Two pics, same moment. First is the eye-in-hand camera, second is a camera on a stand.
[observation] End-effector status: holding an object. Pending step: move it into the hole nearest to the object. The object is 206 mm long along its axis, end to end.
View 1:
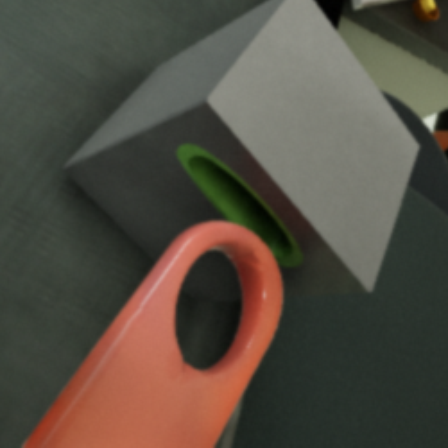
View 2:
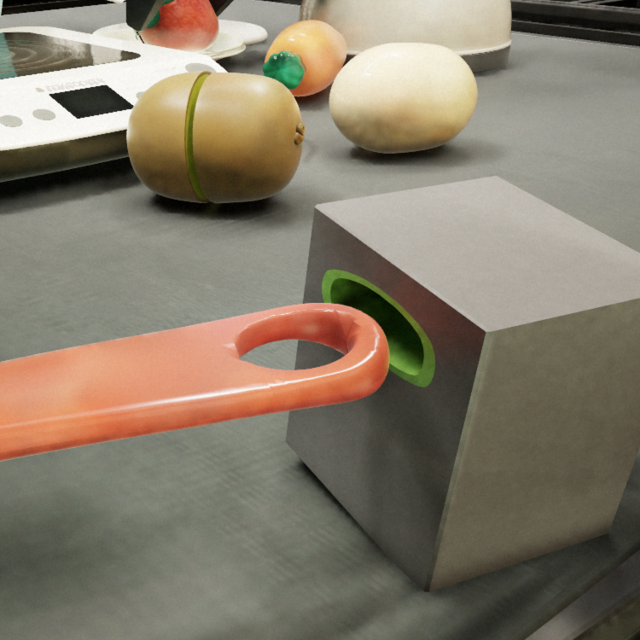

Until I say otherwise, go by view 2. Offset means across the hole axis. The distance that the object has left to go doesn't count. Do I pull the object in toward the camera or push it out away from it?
Push it out away from the camera, 4.5 mm.
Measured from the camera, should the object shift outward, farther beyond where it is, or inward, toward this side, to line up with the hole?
Outward
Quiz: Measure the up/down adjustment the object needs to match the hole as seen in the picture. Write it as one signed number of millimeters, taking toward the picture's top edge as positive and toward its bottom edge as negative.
+2.6 mm
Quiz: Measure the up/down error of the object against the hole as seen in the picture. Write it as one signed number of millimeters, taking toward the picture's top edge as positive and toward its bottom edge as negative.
-2.6 mm
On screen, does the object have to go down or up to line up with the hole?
Up
